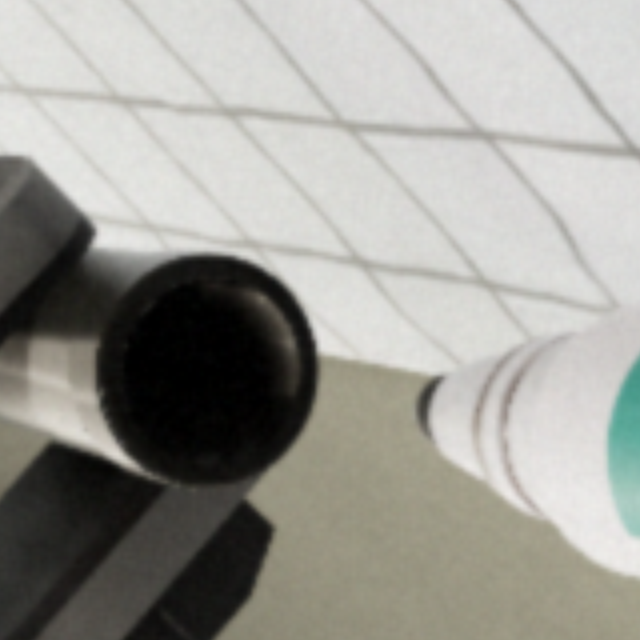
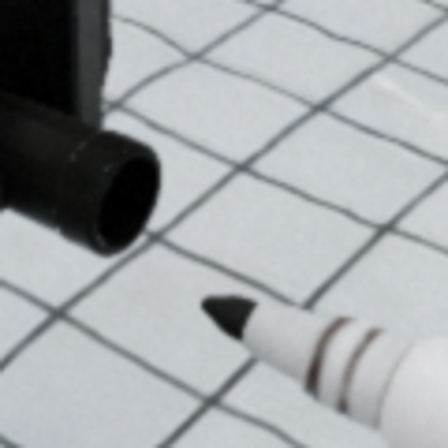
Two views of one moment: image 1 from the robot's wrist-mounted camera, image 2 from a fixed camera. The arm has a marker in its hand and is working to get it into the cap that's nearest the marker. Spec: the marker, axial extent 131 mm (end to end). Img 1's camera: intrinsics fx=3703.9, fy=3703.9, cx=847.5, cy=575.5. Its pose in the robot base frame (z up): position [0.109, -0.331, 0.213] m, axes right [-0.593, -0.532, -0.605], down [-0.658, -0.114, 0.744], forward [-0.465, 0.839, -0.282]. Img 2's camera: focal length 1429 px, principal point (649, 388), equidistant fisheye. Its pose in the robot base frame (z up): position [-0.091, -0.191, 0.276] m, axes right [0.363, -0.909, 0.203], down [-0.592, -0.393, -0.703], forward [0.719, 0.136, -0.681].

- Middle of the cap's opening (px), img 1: (212, 372)
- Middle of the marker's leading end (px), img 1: (423, 408)
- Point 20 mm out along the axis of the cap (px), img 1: (332, 396)
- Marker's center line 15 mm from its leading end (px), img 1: (526, 421)
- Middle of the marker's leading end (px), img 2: (203, 301)
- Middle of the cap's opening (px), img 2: (128, 202)
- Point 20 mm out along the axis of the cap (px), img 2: (251, 255)
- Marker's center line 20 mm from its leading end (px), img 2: (338, 361)
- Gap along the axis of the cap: 16.9 mm
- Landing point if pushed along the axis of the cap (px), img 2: (100, 255)
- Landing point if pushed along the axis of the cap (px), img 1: (319, 387)

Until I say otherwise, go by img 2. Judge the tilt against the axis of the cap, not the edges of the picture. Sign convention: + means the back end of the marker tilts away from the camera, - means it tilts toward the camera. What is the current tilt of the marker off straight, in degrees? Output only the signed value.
+1.7

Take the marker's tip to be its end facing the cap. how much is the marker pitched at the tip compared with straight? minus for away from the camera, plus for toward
+1.7°

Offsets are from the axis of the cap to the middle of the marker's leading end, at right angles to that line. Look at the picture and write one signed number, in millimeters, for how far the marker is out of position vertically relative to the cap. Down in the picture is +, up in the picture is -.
+7.8 mm

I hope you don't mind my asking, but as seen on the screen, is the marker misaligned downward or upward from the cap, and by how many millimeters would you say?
Downward, 7.8 mm

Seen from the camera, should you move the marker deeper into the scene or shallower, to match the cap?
Deeper

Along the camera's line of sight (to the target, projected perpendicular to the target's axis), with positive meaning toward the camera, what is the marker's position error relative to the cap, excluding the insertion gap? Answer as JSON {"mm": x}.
{"mm": 1.1}

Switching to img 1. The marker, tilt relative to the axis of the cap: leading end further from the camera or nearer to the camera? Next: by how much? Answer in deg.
Further, 0.5 degrees
